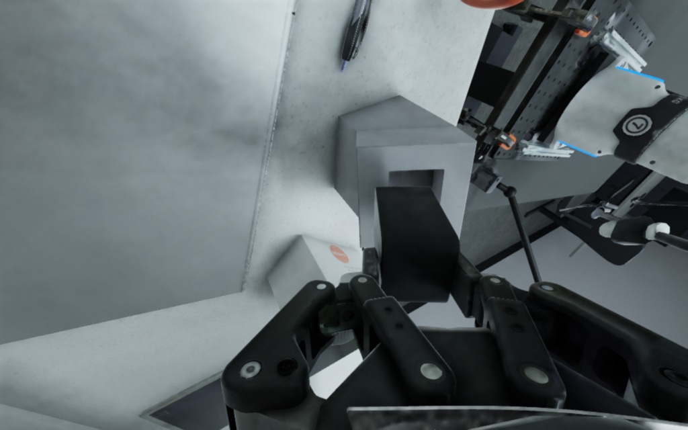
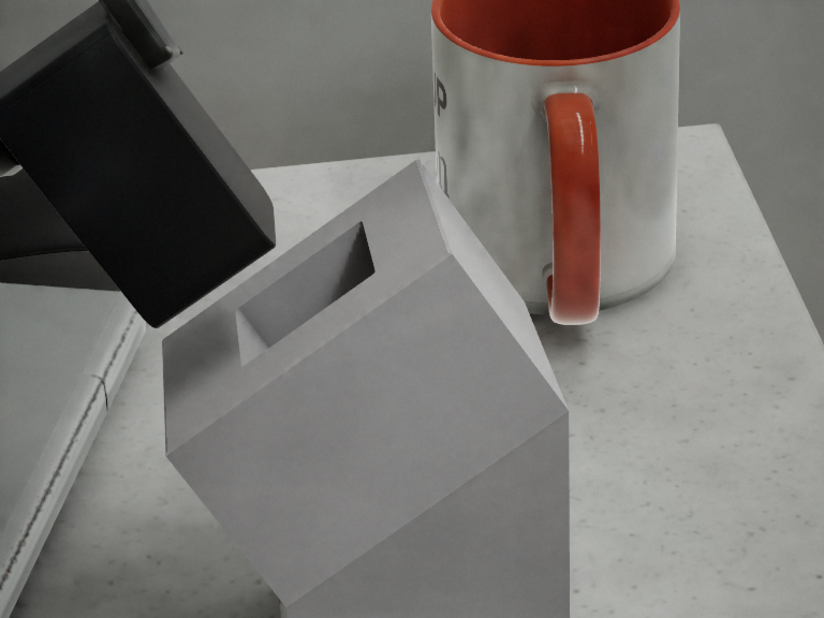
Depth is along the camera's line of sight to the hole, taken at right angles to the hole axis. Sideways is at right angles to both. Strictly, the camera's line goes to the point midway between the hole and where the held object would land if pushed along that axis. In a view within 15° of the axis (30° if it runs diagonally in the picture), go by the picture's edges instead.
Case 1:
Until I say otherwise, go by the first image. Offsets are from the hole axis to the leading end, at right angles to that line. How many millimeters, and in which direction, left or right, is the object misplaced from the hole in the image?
14.2 mm, left
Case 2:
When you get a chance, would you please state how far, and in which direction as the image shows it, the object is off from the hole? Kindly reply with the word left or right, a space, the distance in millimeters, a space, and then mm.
left 14.2 mm
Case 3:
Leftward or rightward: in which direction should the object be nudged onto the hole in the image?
Rightward
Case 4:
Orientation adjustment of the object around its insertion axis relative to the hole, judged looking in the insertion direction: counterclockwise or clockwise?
counterclockwise
